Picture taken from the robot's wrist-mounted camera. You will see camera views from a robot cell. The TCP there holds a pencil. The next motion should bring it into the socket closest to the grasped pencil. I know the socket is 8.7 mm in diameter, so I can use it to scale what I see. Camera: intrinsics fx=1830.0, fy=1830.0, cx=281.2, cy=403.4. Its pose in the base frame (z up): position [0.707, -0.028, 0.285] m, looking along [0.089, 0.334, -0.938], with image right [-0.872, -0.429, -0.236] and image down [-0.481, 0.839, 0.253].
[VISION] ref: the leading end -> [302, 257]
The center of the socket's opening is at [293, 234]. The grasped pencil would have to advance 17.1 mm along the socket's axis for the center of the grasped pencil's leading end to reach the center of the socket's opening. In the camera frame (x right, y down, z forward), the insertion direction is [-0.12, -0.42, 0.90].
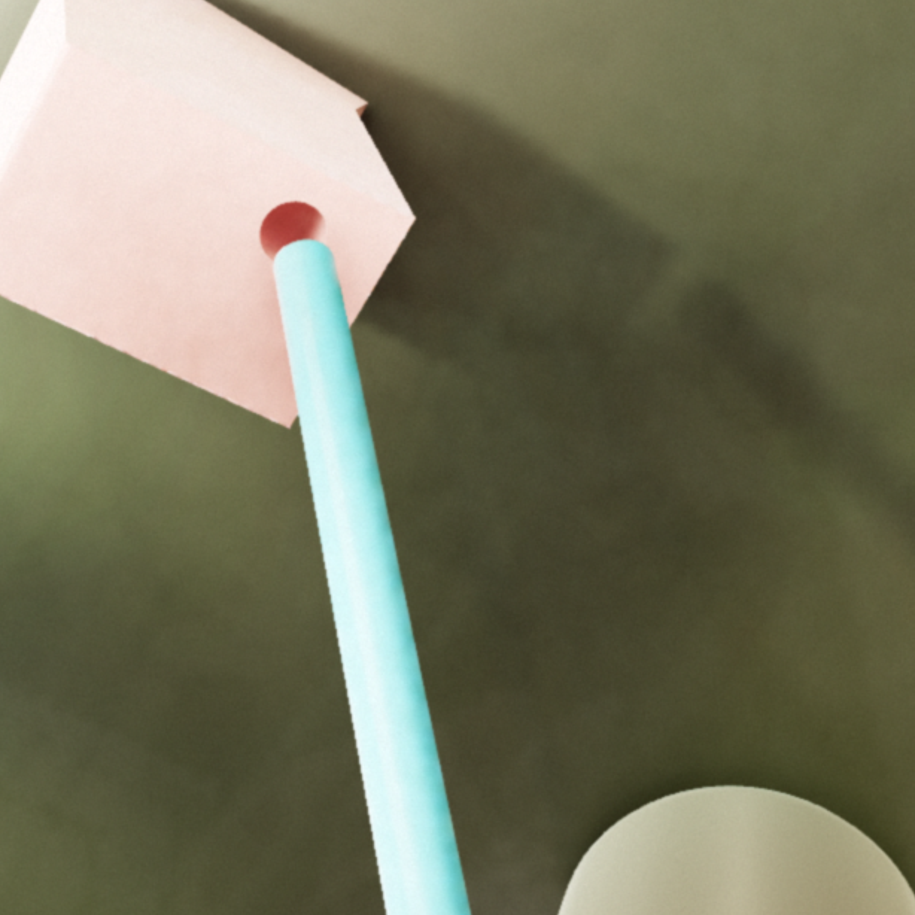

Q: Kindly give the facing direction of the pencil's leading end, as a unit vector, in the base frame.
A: [0.53, -0.37, -0.76]
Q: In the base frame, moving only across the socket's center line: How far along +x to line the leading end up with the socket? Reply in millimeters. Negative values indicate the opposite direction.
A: -2
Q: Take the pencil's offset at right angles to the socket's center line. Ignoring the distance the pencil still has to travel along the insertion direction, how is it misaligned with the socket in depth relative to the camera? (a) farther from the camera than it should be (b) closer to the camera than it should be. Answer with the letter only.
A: b
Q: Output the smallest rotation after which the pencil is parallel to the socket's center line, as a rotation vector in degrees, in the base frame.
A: [20, 12, 8]
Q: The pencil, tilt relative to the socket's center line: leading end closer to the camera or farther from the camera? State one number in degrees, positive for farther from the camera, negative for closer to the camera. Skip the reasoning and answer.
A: -24
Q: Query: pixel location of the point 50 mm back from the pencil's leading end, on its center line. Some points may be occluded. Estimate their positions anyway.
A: [371, 614]
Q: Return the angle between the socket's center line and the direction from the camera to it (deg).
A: 21 degrees
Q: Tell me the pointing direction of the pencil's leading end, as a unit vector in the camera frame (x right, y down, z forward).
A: [-0.13, -0.76, 0.64]
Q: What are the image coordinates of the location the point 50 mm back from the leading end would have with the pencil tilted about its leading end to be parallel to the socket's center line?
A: [370, 445]
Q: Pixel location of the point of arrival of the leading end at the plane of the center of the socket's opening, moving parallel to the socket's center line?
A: [285, 210]
